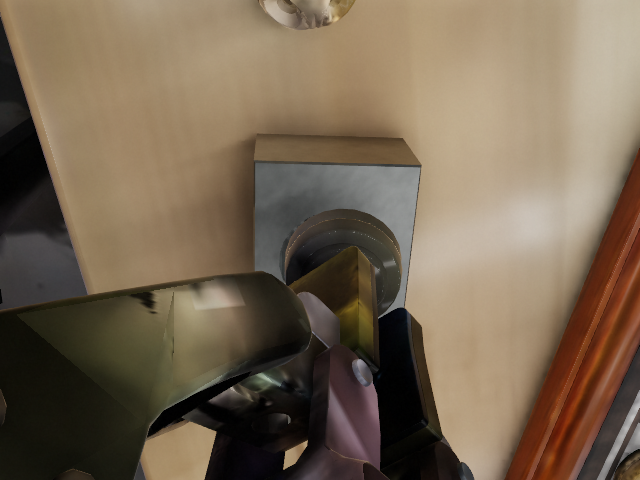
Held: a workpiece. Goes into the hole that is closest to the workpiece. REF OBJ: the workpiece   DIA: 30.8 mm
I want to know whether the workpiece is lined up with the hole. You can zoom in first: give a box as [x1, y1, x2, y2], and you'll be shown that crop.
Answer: [200, 10, 490, 300]
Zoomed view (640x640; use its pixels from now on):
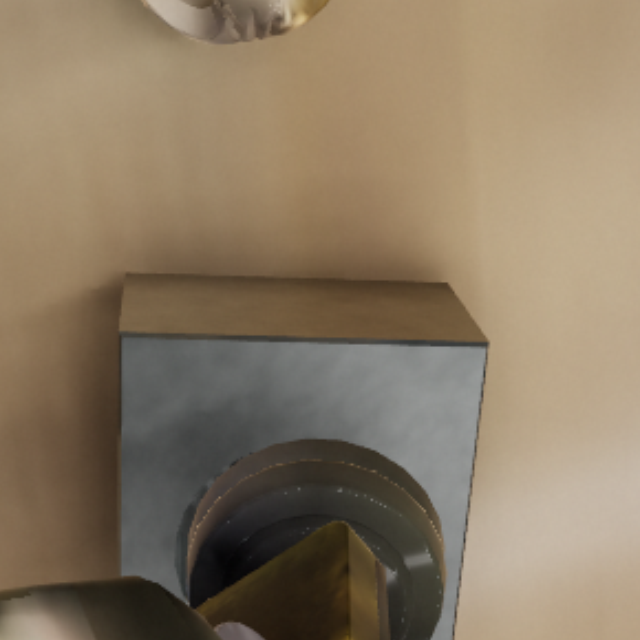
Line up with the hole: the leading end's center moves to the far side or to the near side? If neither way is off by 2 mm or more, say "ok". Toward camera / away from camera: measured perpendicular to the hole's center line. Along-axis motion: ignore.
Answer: far side
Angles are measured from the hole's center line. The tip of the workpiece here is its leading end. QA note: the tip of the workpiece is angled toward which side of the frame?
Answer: Right
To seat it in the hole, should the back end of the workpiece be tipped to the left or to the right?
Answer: right
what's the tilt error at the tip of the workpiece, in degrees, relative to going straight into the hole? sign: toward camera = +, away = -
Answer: +2°
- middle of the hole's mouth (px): (291, 554)
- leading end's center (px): (315, 554)
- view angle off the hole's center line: 27°
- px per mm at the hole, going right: 7.2
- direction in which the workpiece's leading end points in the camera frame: [0.03, -0.47, 0.88]
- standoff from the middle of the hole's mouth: 23 mm
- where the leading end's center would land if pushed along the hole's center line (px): (299, 479)
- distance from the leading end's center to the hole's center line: 11 mm
